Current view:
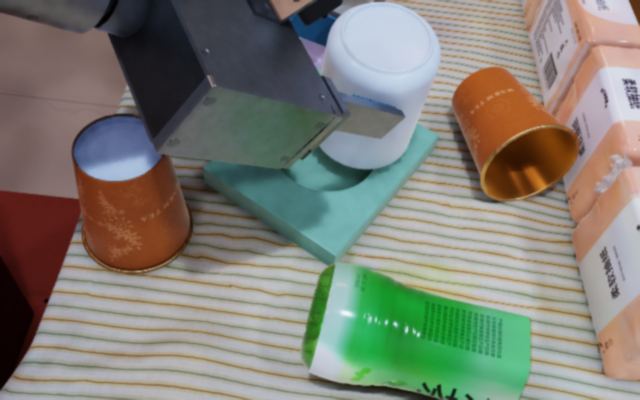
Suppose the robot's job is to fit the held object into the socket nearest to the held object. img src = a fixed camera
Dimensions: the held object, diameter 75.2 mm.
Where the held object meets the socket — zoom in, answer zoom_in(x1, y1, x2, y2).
zoom_in(200, 0, 450, 250)
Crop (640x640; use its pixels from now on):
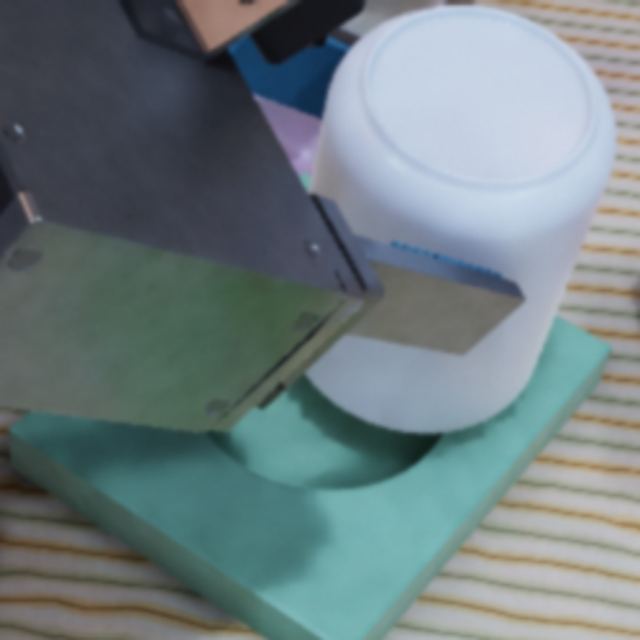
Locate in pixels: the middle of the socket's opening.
(320, 384)
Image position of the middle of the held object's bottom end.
(412, 326)
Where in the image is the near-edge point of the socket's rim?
(299, 487)
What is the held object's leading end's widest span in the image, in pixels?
256 px
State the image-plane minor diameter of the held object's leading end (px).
204 px
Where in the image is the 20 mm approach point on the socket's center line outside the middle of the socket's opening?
(327, 337)
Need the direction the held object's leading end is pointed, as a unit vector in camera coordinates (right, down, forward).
[-0.11, 0.49, 0.87]
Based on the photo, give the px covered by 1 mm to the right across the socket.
3.4
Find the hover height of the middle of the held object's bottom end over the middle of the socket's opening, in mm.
11 mm
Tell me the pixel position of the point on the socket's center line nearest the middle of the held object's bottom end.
(324, 359)
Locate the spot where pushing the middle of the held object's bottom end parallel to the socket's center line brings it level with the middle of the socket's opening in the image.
(407, 350)
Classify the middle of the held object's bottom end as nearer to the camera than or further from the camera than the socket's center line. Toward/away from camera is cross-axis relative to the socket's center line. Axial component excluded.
further
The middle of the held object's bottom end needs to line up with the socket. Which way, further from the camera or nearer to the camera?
nearer
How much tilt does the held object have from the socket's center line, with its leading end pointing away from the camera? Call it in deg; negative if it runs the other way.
7
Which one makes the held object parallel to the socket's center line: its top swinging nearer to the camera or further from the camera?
further
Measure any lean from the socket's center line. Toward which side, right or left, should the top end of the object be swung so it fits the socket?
left
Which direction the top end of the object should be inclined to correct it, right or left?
It should be inclined to the left.
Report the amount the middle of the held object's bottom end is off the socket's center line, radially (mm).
30 mm
